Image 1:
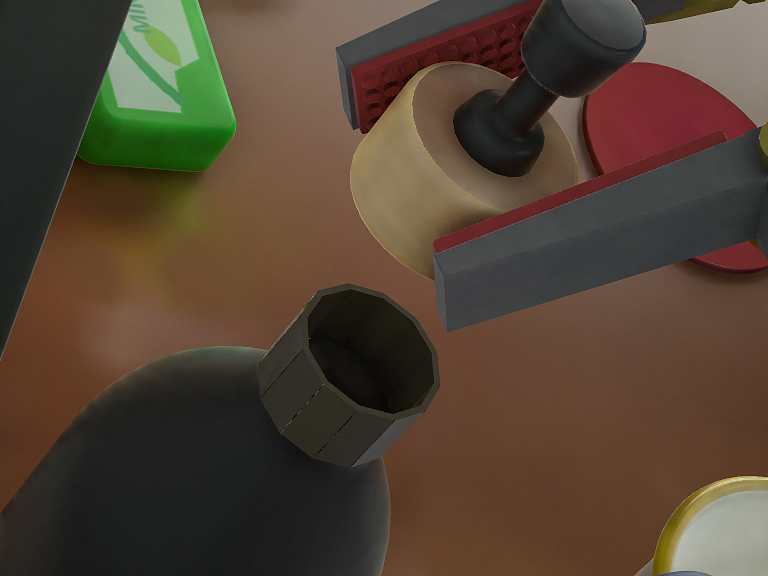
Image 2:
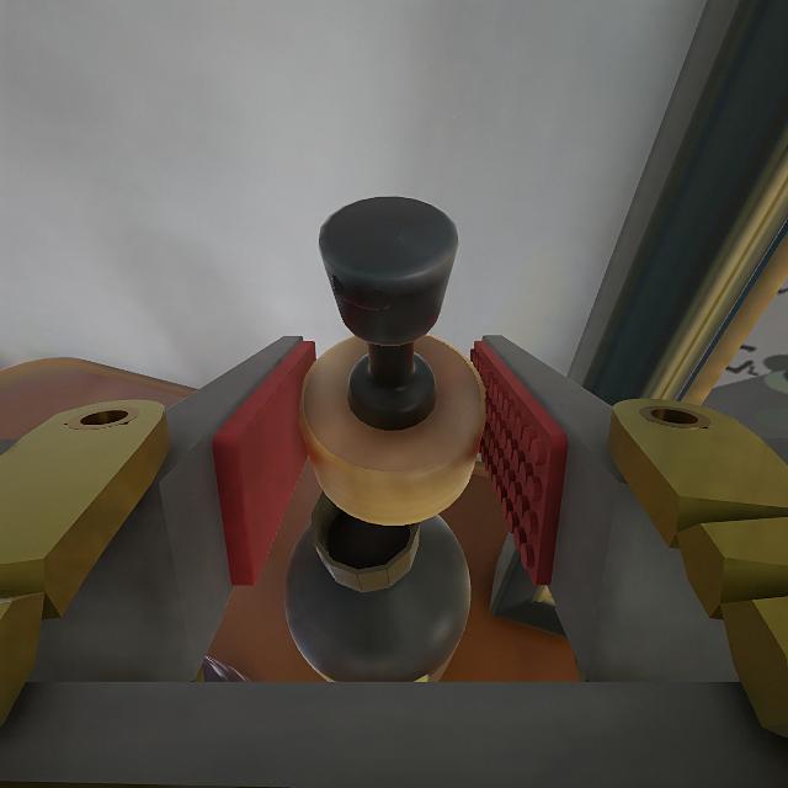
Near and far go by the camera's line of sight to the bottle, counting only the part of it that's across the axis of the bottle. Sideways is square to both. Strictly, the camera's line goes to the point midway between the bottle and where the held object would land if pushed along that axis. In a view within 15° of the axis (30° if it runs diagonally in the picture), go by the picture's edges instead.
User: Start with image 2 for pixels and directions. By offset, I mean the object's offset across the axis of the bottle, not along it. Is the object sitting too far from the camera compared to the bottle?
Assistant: Yes
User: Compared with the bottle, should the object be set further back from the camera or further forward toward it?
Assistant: Further forward
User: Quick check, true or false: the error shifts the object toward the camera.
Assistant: False
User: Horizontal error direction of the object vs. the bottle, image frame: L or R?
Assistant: R
